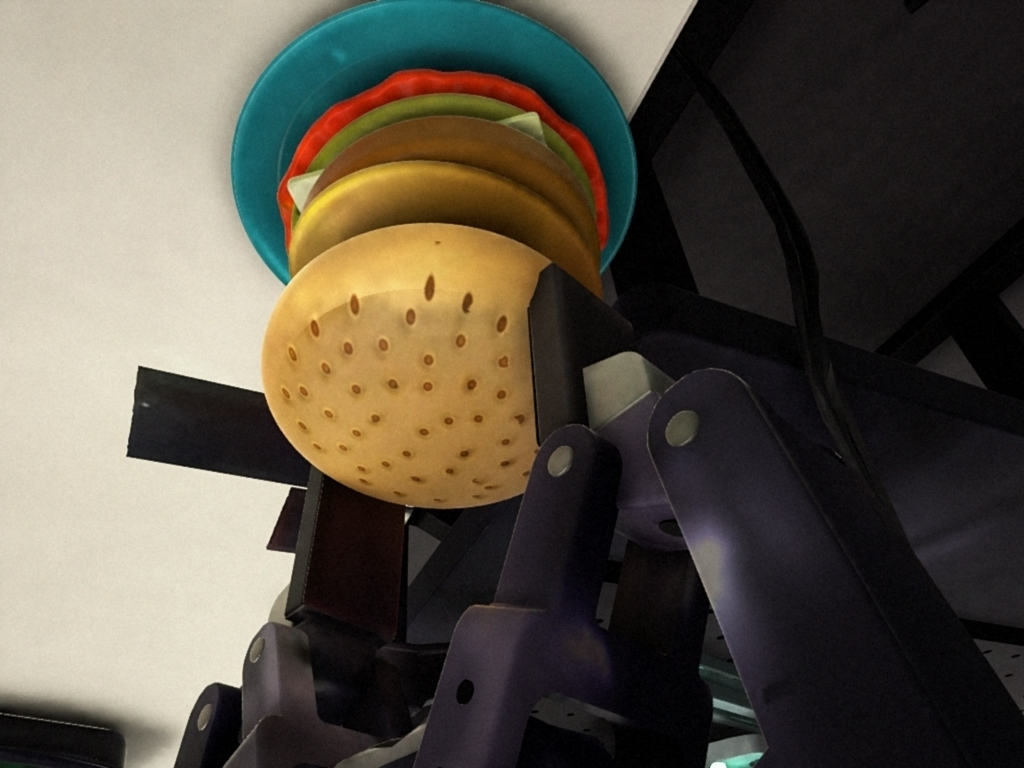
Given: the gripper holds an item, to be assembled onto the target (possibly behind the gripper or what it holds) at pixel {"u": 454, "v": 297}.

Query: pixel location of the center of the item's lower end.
(440, 362)
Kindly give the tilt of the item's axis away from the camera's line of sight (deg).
42 deg
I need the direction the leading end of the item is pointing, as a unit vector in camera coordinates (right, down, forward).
[0.00, -0.69, 0.72]
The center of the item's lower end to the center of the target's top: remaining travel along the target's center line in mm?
16.5 mm
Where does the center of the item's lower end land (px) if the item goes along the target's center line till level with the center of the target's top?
(439, 308)
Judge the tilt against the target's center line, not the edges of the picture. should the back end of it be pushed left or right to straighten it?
right
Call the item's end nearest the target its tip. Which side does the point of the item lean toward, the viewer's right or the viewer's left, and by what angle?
The viewer's right, 5°
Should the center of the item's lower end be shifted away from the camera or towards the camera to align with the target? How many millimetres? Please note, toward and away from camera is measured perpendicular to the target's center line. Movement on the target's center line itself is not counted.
towards, 3.3 mm
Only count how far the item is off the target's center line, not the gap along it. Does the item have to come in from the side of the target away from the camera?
Yes
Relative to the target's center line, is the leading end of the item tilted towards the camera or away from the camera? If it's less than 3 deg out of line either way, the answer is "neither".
away
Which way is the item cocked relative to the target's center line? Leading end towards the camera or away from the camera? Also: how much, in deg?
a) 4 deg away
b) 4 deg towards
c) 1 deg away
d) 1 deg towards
a
